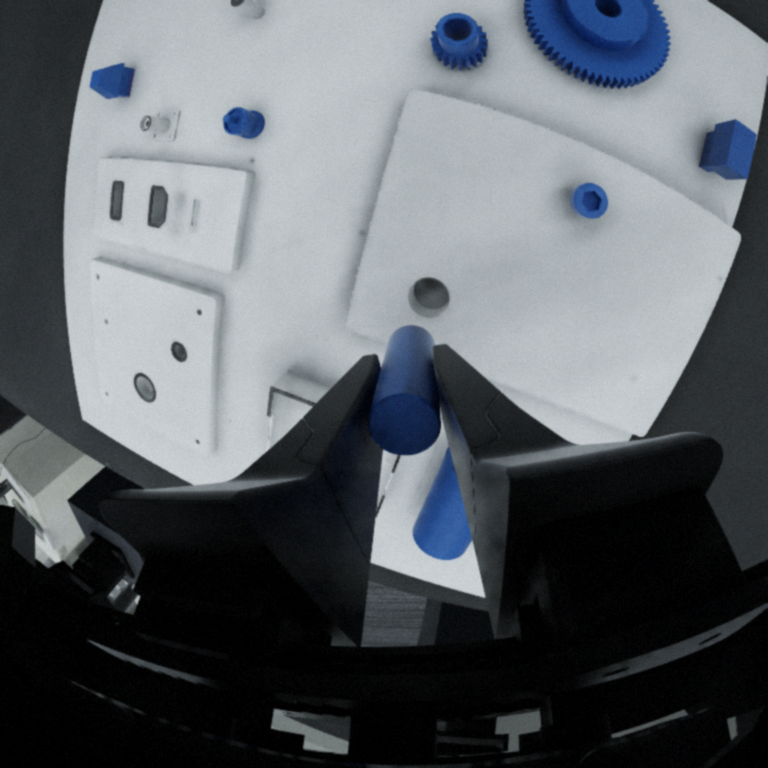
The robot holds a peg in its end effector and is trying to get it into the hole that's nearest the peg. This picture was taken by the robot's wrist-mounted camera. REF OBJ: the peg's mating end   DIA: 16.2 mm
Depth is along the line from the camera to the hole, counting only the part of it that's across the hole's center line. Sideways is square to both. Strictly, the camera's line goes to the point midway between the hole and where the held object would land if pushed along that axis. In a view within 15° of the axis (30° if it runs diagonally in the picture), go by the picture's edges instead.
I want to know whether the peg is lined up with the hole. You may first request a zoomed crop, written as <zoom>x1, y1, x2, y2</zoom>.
<zoom>280, 200, 520, 440</zoom>
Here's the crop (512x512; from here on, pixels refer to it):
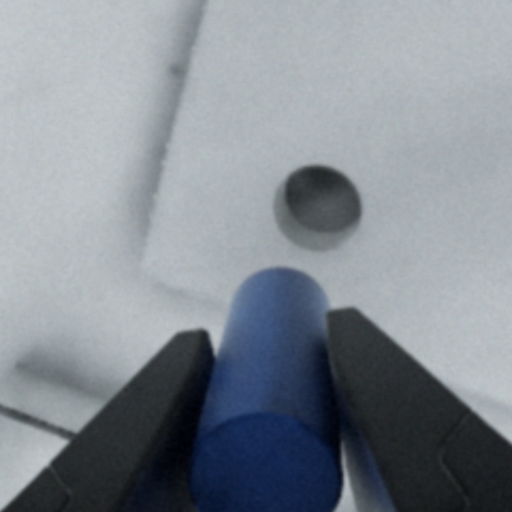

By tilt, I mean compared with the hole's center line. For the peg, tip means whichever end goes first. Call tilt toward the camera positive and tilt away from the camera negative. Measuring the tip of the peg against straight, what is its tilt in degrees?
-4°

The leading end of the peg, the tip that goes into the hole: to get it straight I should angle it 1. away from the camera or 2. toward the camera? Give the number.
2

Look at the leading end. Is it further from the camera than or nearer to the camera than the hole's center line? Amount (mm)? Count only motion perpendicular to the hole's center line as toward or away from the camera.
9.2 mm further

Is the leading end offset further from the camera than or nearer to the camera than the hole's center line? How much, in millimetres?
9.2 mm further
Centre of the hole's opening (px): [317, 208]
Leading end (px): [280, 314]
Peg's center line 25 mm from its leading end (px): [277, 381]
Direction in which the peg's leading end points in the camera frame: [0.08, -0.43, 0.90]
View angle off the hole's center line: 15°
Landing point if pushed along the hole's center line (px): [308, 255]
